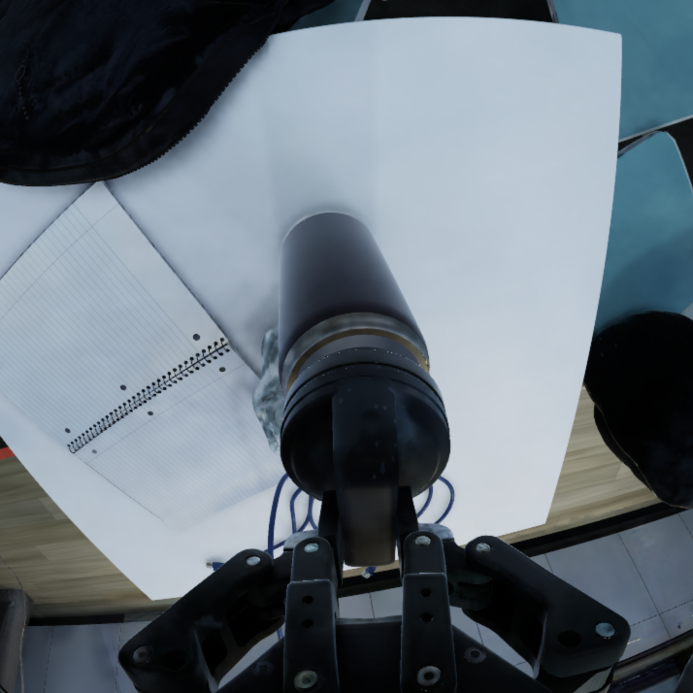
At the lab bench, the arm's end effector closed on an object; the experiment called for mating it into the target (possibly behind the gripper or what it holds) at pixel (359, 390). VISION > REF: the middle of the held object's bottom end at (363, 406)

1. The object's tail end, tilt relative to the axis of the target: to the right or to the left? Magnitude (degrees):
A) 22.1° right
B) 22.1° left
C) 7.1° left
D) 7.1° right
C
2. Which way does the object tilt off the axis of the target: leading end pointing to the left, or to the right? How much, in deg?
7.1° right
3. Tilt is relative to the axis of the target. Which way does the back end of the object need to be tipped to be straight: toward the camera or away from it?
The back end needs to be tipped away from the camera.
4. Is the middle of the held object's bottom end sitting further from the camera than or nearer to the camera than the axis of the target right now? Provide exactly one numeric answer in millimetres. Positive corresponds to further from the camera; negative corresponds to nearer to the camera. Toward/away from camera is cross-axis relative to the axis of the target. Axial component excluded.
-5.2
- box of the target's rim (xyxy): [293, 334, 423, 438]
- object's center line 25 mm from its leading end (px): (365, 441)
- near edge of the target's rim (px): (346, 336)
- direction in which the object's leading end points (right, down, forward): [-0.05, -0.70, 0.72]
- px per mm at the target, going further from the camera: 1.5
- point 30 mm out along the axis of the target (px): (368, 428)
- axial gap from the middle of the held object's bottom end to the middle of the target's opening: 18.9 mm
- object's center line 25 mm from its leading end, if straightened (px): (372, 441)
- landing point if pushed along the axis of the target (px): (358, 383)
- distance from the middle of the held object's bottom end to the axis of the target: 5.2 mm
